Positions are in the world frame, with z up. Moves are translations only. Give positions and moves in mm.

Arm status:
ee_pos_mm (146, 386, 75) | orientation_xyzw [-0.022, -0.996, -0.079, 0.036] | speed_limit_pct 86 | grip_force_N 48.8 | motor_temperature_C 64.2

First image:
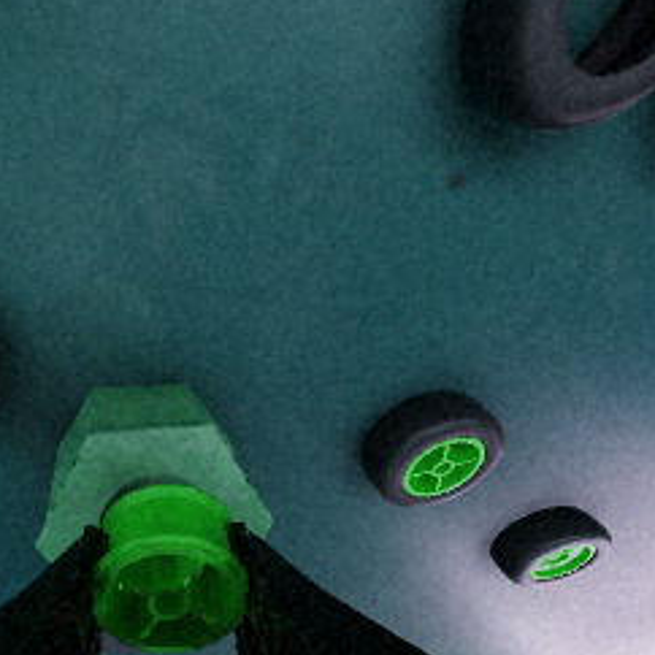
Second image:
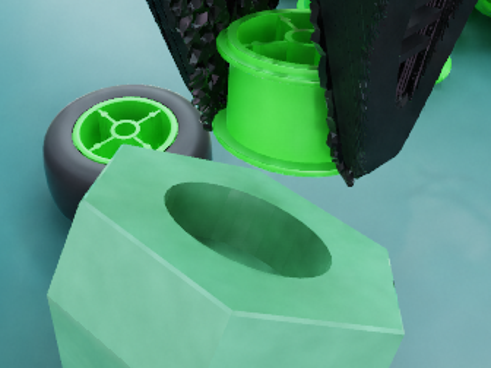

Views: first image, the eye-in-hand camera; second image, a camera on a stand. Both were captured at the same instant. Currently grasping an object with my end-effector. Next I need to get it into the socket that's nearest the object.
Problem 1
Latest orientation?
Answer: [-0.022, -0.996, -0.079, 0.036]

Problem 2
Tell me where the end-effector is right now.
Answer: (146, 386, 75)
